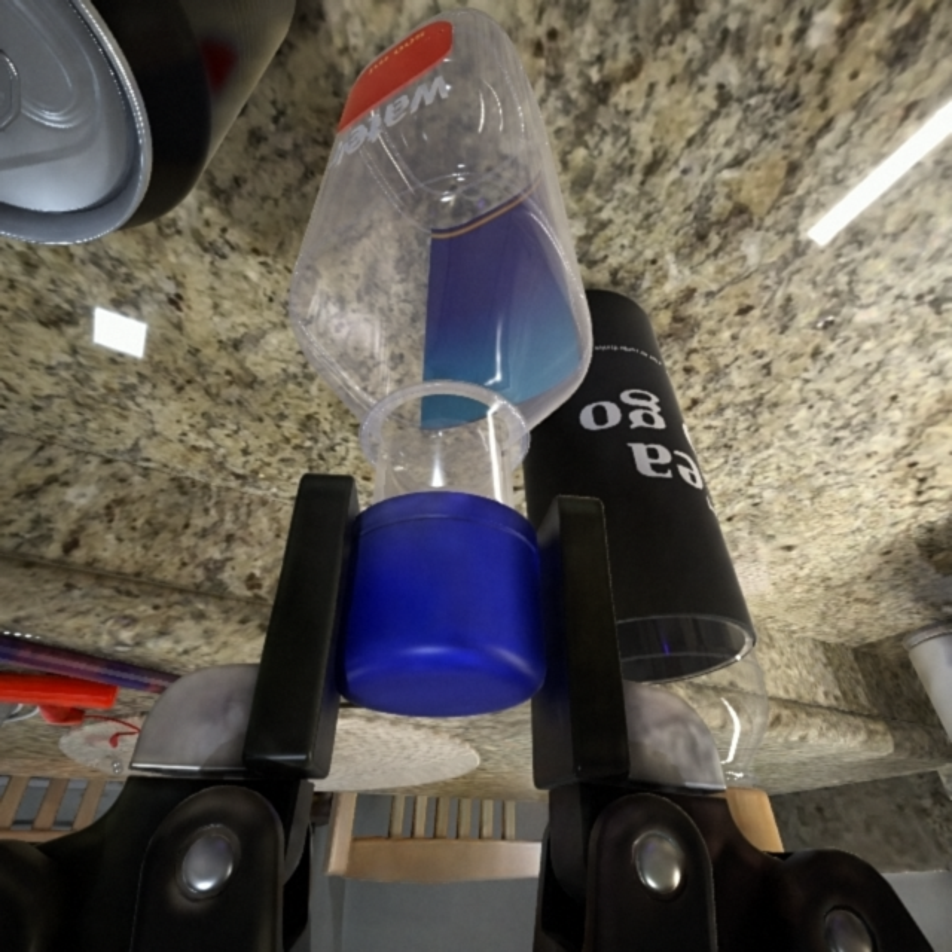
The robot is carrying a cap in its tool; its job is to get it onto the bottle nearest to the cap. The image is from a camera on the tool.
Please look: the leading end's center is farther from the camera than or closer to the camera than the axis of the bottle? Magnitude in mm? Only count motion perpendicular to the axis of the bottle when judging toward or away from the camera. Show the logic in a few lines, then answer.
Leading end at [442, 544], bottle at [443, 528]
Gap along the axis ≈ 5.9 mm
Pushed straight on, it lands at [442, 514]
Its miss has a component of 14.0 px closer to the camera
Scale that way ≈ 3.15 px/mm
Offset = 14.0 / 3.15 = 4.4 mm
Answer: closer, 4.4 mm
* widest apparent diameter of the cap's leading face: 191 px
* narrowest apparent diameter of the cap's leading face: 96 px
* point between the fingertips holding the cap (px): [446, 512]
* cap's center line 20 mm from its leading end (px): [438, 670]
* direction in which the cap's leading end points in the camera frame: [-0.01, -0.80, 0.60]
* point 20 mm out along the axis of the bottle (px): [441, 640]
